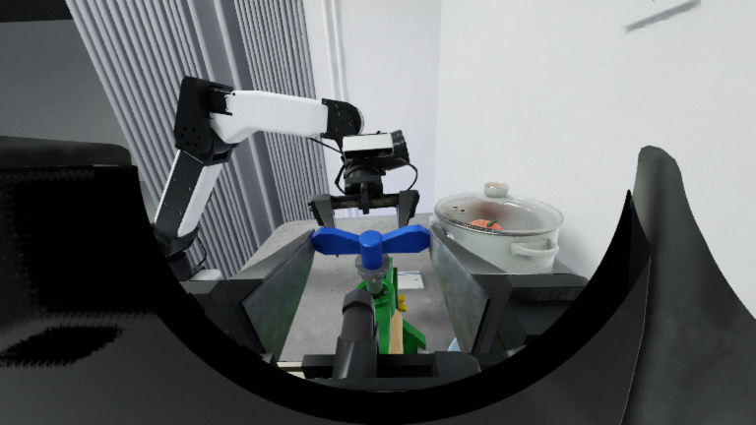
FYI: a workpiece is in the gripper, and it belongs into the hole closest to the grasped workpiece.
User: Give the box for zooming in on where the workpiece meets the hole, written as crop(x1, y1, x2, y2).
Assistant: crop(330, 210, 430, 310)
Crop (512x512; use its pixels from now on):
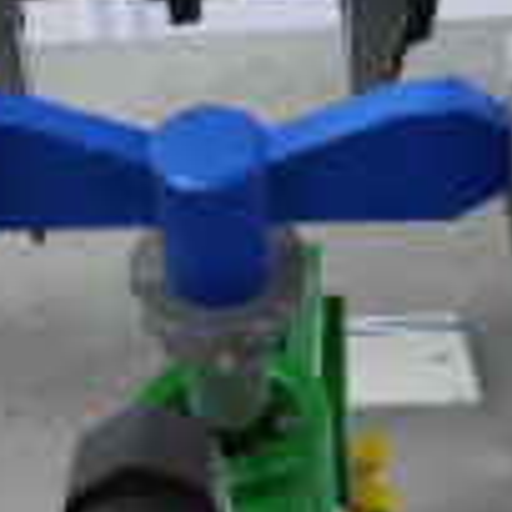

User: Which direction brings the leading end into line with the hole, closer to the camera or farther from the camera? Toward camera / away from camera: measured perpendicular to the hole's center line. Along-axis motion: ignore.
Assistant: farther

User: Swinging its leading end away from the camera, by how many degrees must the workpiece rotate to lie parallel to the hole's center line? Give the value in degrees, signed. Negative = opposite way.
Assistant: -15.4

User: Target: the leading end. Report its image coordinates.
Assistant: (229, 400)

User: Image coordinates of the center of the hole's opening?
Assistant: (230, 406)

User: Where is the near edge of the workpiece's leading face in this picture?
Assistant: (232, 436)

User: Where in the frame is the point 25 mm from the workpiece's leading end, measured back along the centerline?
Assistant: (220, 290)

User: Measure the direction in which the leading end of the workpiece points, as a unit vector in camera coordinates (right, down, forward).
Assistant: [0.04, 0.80, 0.60]

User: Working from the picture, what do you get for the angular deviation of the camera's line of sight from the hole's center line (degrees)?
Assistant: 49.9

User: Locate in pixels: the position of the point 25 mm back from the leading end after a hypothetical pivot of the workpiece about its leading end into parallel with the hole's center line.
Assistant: (219, 256)

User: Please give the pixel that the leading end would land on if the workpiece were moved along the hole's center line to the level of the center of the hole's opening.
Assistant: (230, 415)
